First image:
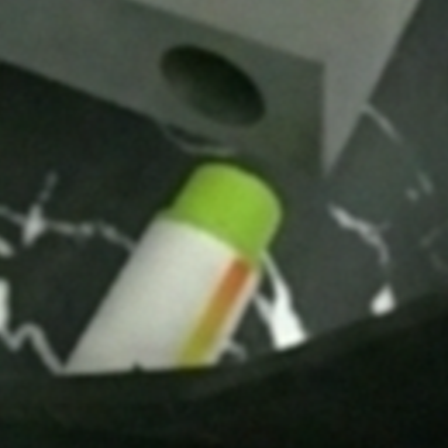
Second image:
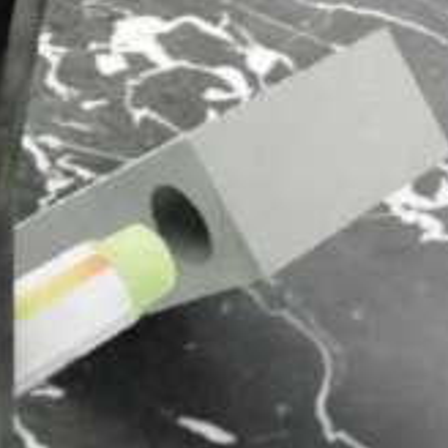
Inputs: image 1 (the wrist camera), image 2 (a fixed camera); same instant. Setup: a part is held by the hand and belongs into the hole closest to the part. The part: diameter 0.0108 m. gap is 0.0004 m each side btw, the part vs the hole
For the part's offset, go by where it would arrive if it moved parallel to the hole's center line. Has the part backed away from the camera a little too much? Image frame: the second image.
No

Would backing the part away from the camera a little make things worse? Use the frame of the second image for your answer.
No
